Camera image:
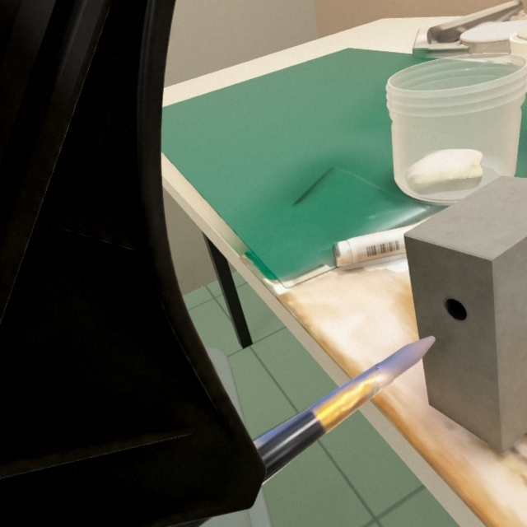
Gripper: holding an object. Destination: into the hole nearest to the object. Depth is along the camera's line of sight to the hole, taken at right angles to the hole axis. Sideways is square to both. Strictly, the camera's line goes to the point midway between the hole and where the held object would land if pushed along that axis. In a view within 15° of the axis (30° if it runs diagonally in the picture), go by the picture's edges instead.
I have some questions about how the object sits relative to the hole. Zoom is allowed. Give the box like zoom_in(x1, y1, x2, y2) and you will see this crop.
zoom_in(340, 270, 480, 410)
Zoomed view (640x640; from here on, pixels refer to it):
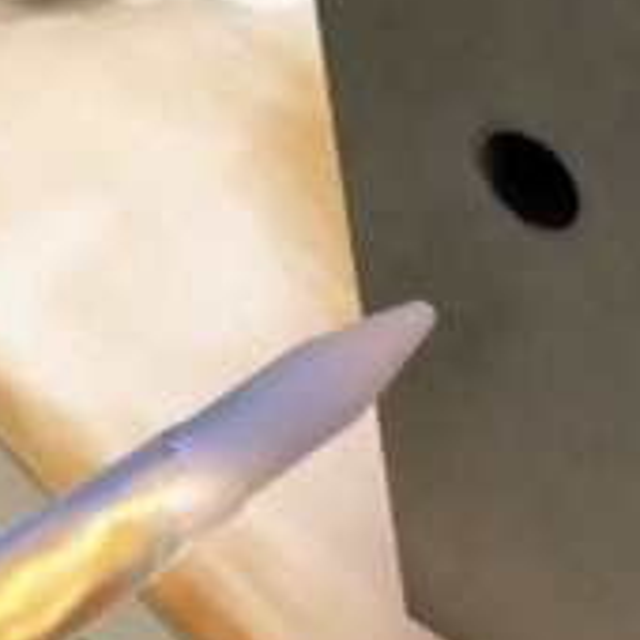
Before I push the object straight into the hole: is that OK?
Not yet. Move the object 3.2 mm toward the top of the picture and 3.4 mm toward the viewer. Then guide it straight in.
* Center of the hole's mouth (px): (529,181)
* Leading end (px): (425,311)
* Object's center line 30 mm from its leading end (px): (117,530)
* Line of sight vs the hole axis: 53 deg
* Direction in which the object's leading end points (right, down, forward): [0.83, -0.44, 0.33]
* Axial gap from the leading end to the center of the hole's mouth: 12.1 mm
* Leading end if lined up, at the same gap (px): (417,261)
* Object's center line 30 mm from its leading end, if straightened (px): (123,532)
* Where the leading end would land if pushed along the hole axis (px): (536,231)
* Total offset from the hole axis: 4.6 mm
